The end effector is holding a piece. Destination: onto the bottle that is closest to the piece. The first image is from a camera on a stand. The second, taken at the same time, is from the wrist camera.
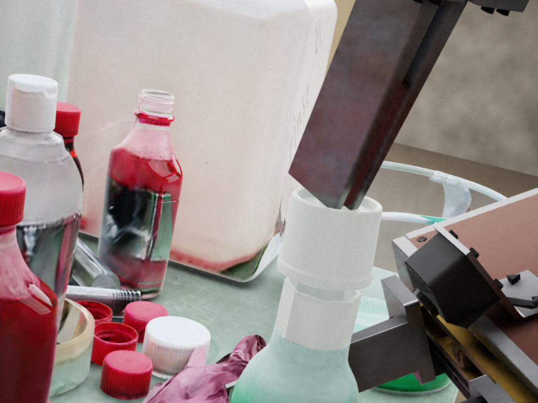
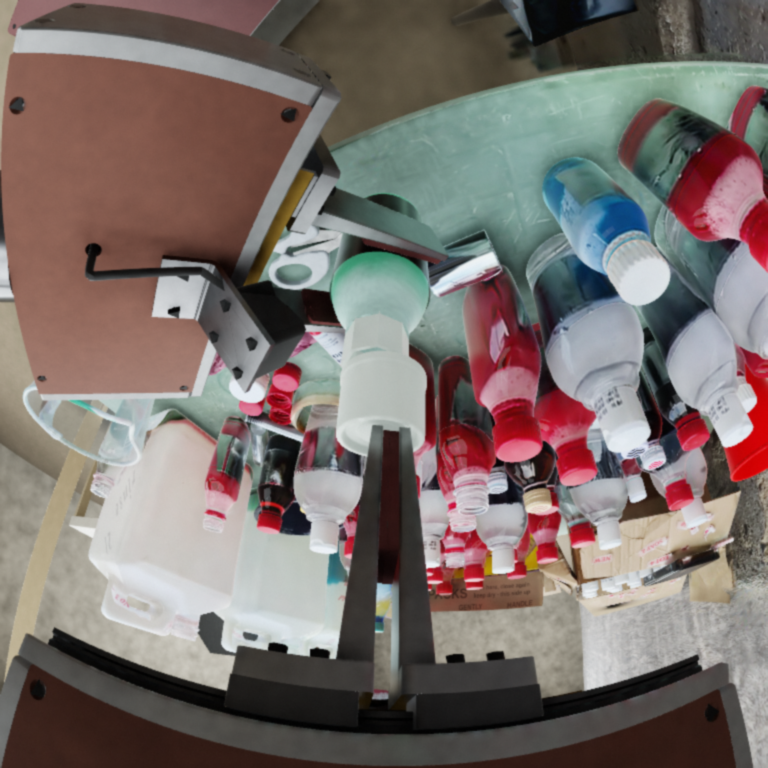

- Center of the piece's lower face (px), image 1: (323, 275)
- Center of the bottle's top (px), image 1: (323, 286)
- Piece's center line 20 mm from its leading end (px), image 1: (334, 216)
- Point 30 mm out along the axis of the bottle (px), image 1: (342, 201)
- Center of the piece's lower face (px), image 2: (383, 376)
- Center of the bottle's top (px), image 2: (374, 368)
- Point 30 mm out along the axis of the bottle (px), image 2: (370, 436)
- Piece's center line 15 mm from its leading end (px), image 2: (381, 411)
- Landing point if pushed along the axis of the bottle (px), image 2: (384, 365)
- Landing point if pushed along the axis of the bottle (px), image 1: (320, 290)

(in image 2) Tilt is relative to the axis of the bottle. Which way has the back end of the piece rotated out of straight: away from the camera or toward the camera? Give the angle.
Away from the camera, 3°

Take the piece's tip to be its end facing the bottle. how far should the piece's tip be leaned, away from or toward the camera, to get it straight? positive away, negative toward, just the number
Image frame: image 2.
+3°

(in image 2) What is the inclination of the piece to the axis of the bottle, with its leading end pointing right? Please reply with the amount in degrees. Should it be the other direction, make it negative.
+1

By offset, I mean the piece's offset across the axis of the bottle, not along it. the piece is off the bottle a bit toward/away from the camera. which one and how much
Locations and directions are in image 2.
toward, 1.9 mm
